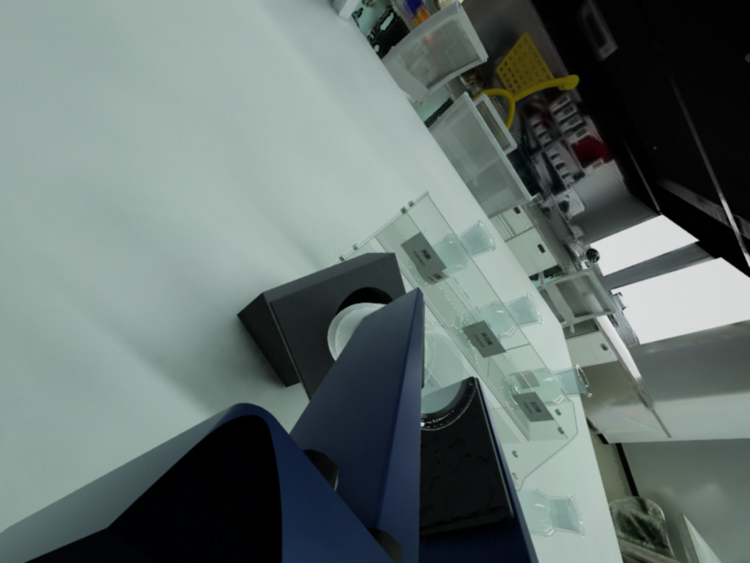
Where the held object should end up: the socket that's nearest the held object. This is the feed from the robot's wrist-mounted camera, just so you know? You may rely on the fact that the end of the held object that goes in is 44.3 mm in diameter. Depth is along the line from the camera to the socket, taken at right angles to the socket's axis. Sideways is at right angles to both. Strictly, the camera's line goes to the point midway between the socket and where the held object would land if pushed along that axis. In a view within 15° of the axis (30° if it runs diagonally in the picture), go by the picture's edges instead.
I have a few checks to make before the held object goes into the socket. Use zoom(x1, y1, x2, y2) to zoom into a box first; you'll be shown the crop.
zoom(220, 230, 530, 540)
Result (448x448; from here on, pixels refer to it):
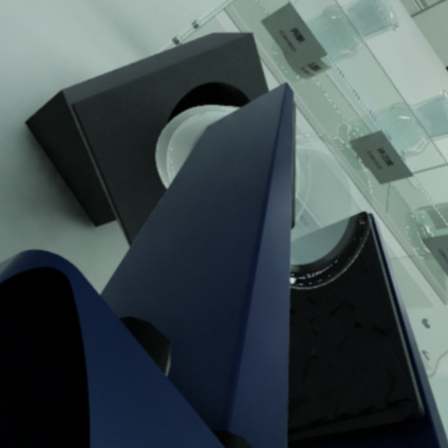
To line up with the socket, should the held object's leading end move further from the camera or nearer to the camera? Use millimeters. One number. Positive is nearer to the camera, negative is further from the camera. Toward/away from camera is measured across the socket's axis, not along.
-2
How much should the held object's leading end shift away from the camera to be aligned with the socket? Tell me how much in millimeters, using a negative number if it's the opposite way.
2
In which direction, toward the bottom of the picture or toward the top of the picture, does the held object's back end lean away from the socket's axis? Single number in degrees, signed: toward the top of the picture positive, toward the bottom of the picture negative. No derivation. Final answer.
3
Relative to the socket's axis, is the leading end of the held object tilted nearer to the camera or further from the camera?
further
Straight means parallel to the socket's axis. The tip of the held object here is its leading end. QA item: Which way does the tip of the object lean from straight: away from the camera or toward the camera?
The tip leans 11° away from the camera.
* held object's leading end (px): [203, 153]
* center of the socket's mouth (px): [213, 132]
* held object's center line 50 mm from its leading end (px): [246, 176]
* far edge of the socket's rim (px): [249, 154]
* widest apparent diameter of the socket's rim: 103 px
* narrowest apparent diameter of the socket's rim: 87 px
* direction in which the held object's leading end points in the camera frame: [-0.33, 0.05, 0.94]
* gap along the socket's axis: 6 mm
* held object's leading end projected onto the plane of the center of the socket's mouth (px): [198, 150]
